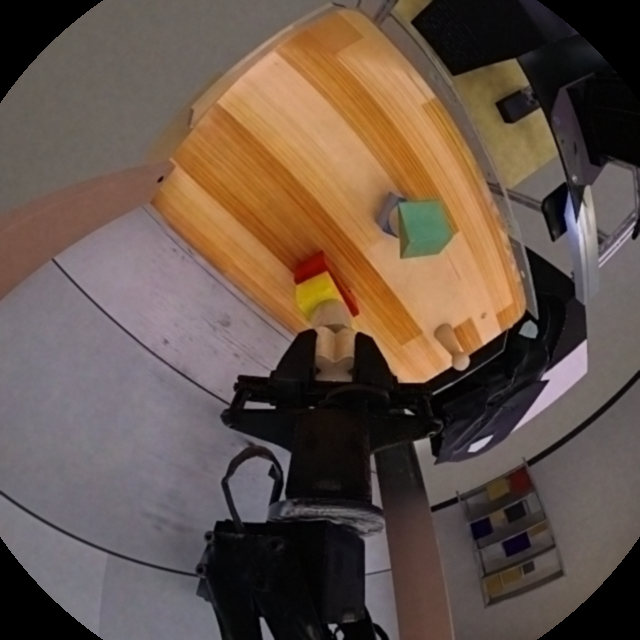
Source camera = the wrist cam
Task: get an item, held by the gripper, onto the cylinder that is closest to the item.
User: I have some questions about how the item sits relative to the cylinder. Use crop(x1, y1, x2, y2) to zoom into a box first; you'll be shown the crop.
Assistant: crop(270, 290, 370, 390)
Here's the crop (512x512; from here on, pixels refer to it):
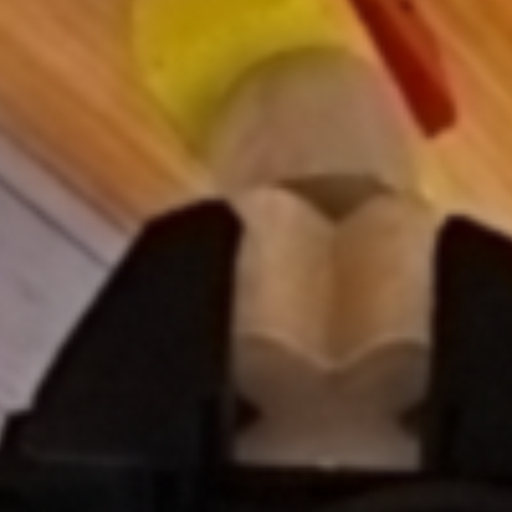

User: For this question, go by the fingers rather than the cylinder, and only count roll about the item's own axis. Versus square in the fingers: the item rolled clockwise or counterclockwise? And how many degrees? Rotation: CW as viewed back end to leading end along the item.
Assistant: counterclockwise, 0.7°

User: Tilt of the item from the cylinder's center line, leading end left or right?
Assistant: right

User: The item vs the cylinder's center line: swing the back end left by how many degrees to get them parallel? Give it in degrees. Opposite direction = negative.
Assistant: -6.9

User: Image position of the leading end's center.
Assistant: (333, 270)

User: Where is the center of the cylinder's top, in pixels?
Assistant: (327, 259)

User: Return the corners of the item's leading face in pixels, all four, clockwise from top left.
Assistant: (228, 185), (443, 191), (429, 347), (233, 341)

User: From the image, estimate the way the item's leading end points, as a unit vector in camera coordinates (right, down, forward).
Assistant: [0.07, -0.60, 0.80]

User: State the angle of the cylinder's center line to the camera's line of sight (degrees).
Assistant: 41.0°

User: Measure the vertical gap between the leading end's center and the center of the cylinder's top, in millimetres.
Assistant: 4.1 mm

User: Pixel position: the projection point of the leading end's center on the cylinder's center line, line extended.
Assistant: (331, 280)

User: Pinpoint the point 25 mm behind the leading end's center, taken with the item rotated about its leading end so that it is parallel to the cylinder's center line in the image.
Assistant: (354, 416)

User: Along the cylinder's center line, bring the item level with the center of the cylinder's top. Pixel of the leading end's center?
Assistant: (330, 249)
